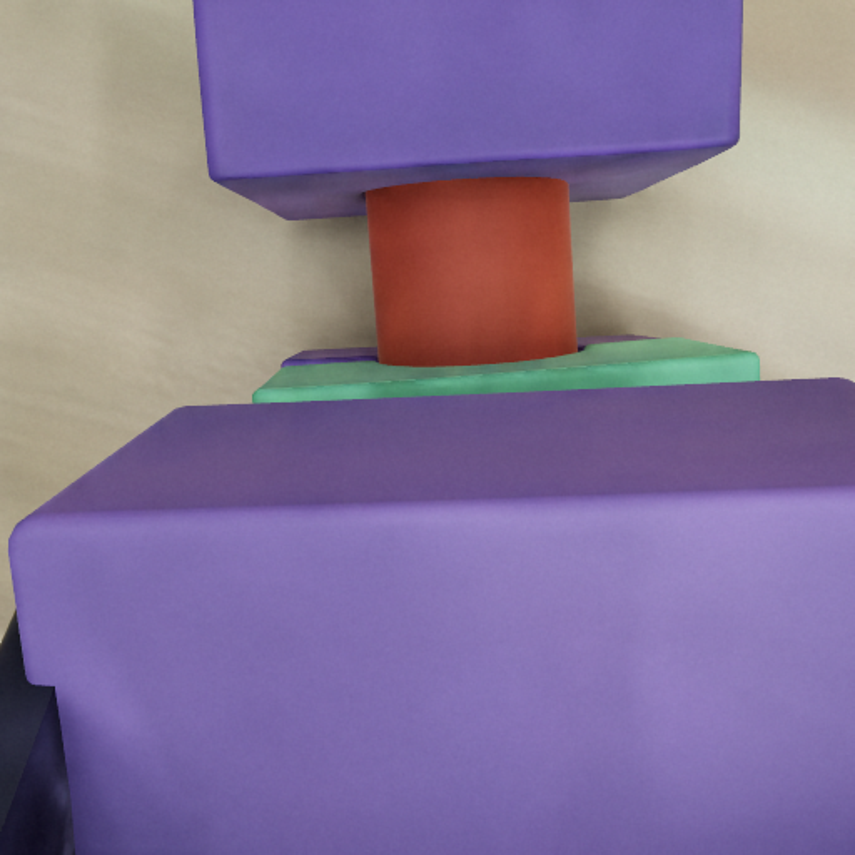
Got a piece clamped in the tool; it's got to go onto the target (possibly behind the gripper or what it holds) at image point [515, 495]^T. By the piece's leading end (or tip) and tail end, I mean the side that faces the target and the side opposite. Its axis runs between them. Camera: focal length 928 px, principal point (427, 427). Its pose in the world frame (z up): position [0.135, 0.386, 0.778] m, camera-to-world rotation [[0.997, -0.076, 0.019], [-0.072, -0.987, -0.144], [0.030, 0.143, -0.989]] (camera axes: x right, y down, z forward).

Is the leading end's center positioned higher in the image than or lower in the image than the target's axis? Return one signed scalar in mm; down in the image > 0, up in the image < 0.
0.1

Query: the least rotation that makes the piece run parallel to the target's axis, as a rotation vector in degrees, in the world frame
[-6, 5, 0]

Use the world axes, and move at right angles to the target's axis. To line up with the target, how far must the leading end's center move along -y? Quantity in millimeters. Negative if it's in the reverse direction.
0.2

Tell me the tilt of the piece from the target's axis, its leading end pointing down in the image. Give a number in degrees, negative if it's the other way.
-6

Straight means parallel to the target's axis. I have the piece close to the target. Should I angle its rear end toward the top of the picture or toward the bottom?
Top

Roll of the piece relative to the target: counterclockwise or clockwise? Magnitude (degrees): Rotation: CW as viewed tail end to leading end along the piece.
clockwise, 1 degree

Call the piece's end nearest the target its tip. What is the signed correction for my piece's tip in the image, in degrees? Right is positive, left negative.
-5°

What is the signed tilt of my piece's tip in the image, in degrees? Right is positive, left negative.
5°

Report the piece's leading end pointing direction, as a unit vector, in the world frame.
[0.09, 0.10, -0.99]

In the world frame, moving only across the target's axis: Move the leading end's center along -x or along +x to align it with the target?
+x
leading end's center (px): (505, 550)
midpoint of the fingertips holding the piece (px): (508, 532)
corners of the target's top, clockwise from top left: (249, 390), (763, 351), (768, 595), (274, 635)
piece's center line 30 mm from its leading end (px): (515, 684)
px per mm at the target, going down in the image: 6.6

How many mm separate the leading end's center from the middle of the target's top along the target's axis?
Unclear from nearly end-on: roughly 25 to 40 mm. A side view would help.
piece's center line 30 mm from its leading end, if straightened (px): (545, 648)
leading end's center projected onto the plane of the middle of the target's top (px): (482, 496)
